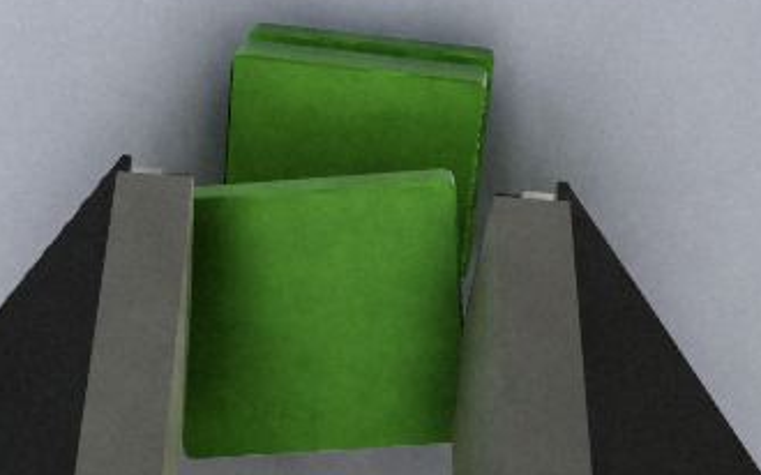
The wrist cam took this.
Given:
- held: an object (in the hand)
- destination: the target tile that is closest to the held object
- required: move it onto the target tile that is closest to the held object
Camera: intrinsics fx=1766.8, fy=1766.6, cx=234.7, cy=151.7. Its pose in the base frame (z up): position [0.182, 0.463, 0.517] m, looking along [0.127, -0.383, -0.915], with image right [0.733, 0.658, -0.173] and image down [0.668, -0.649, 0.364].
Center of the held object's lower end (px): (314, 310)
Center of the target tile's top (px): (346, 185)
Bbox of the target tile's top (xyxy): [215, 52, 487, 314]
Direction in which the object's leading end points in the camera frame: [0.04, -0.38, 0.92]

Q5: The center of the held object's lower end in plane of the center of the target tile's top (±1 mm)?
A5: No
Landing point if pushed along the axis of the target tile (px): (351, 188)

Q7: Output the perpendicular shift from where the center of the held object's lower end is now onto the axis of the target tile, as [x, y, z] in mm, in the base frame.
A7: [-0.6, -0.1, 0.0]

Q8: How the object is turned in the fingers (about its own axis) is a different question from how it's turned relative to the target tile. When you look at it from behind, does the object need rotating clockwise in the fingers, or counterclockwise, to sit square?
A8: clockwise

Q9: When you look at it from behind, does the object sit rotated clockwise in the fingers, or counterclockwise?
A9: counterclockwise

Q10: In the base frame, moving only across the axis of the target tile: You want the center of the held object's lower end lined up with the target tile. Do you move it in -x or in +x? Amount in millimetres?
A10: -x, 0.6 mm

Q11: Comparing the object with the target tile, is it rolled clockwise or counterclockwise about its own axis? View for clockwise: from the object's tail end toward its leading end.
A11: Counterclockwise

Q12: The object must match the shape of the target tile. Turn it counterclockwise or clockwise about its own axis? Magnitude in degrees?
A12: Clockwise, 9 degrees

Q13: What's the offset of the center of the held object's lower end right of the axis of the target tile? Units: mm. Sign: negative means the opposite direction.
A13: +0.5

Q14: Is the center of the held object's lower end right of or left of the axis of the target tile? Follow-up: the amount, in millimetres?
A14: Right, 0.5 mm

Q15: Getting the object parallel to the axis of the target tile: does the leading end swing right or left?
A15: Right

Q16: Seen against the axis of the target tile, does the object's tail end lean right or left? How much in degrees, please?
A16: Right, 8 degrees

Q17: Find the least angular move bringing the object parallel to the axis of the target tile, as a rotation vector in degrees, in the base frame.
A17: [4, -6, 0]

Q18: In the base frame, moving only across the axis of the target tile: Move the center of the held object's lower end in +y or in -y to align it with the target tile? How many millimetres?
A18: -y, 0.1 mm

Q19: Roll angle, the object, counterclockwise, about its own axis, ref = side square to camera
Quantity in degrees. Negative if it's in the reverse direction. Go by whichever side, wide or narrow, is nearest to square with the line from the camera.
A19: +5
